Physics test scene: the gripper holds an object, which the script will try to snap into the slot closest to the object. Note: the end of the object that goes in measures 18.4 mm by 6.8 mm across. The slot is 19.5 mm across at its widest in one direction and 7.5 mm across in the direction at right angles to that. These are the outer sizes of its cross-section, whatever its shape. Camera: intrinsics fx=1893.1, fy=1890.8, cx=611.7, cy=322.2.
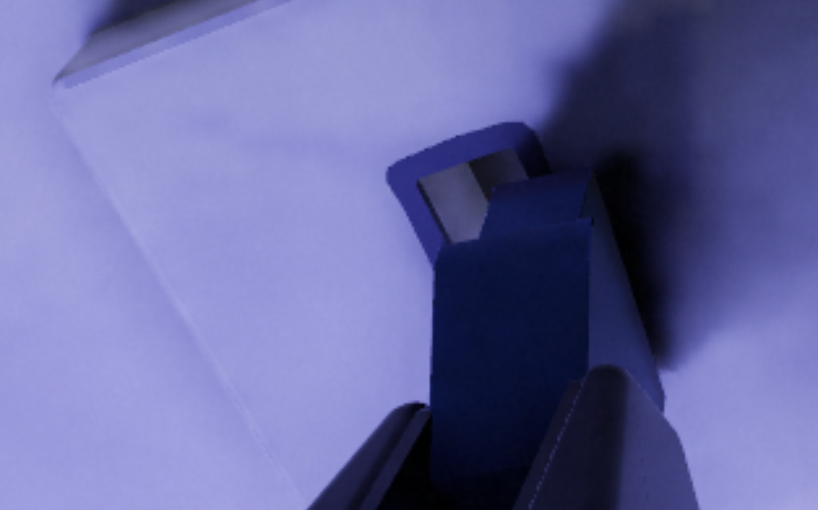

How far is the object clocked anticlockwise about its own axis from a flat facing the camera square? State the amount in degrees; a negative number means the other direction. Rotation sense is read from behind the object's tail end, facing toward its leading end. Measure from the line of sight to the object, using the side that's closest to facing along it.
26.7

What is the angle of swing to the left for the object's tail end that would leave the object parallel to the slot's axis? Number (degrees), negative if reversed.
0.9

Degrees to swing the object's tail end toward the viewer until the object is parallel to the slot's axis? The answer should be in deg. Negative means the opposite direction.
1.2

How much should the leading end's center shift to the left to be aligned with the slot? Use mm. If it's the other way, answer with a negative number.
4

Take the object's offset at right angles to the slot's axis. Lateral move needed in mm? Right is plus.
-4 mm

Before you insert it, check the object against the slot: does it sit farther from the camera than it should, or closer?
Closer

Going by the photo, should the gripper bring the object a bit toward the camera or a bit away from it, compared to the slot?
A bit away from the camera, 2 mm.

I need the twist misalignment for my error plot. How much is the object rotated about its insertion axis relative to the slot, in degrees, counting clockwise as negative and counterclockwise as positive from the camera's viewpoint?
-7.9°

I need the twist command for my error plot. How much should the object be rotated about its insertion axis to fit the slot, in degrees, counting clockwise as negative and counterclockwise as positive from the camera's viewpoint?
7.9°

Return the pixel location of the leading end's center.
(582, 295)

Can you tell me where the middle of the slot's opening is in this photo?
(523, 283)

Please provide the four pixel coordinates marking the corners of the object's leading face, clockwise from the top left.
(493, 185), (592, 165), (666, 398), (573, 414)

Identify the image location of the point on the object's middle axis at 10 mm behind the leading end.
(563, 380)

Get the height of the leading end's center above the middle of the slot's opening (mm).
2

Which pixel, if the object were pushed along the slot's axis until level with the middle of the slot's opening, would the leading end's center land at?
(586, 278)
